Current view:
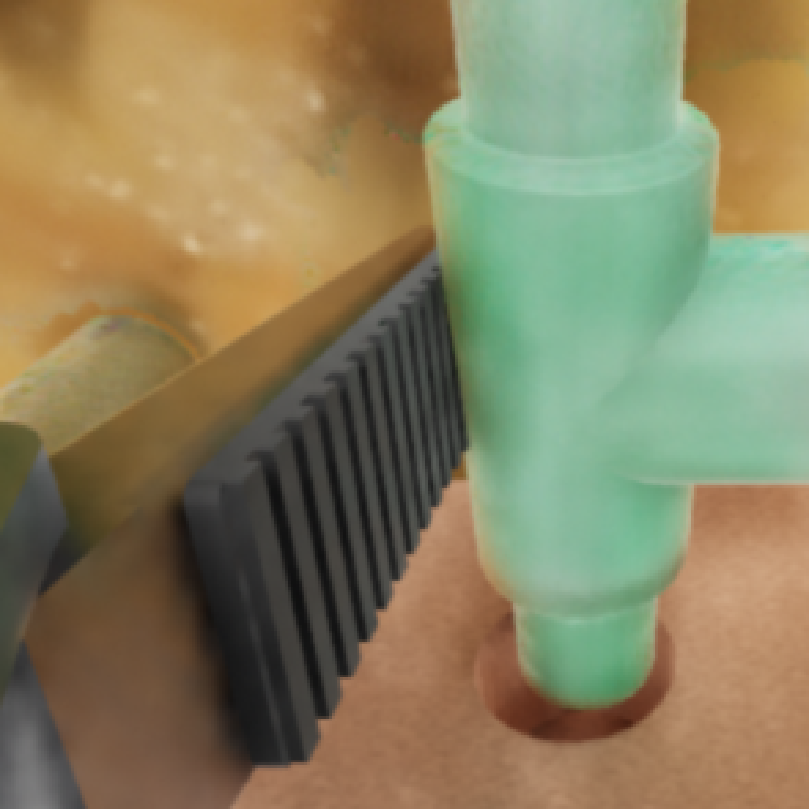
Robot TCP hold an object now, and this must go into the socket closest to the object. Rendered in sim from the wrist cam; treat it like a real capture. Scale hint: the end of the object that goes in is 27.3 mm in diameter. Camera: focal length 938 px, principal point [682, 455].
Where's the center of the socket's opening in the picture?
[576, 659]
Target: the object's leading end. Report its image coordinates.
[587, 654]
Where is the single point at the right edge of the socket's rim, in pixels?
[676, 651]
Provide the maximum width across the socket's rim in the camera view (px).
202 px
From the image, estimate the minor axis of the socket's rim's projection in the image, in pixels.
151 px
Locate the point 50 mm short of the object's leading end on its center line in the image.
[575, 381]
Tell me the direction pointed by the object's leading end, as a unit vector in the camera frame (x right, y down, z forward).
[-0.04, 0.76, 0.65]
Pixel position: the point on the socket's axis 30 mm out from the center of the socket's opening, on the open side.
[566, 500]
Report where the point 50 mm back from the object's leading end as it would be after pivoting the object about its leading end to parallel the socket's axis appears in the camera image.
[571, 358]
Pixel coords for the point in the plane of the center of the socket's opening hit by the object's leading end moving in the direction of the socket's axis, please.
[587, 660]
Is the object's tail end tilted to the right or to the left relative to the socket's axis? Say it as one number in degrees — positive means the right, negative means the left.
0
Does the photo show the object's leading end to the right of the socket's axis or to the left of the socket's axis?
right
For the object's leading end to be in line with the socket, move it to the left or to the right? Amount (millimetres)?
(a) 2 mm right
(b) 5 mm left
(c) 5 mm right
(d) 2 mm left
d
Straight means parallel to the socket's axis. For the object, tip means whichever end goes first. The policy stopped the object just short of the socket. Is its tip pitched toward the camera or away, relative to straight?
Its tip is pitched away from the camera.
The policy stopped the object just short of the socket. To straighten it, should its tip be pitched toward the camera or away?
Its tip should be pitched toward the camera.
